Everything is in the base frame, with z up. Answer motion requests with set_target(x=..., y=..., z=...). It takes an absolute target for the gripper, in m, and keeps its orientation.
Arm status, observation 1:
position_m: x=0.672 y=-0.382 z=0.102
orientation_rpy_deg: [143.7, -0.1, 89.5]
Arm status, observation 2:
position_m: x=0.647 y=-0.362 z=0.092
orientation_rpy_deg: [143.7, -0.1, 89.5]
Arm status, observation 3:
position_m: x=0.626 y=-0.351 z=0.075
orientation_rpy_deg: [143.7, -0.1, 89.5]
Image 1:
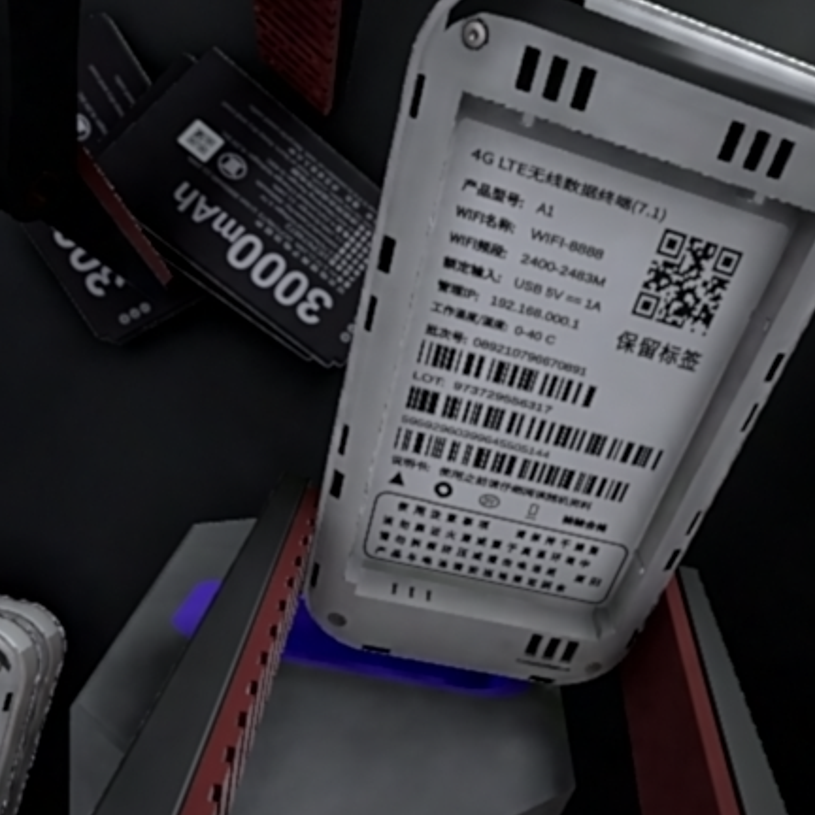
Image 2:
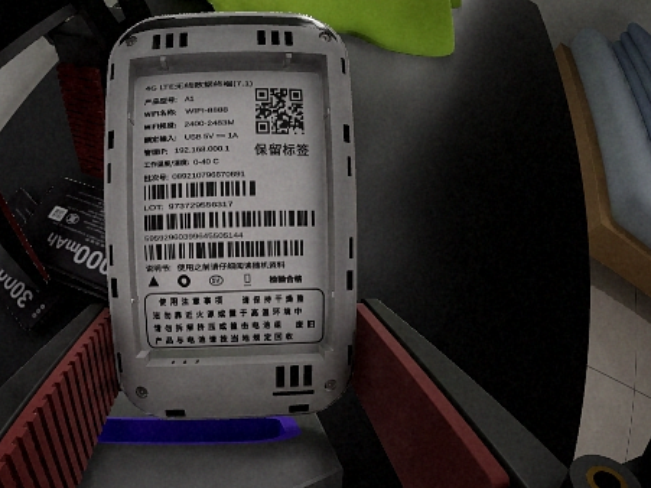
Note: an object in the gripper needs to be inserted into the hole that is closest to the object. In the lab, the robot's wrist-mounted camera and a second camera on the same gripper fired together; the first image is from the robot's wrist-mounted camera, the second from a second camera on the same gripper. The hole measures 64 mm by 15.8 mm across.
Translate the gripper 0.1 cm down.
set_target(x=0.626, y=-0.351, z=0.074)
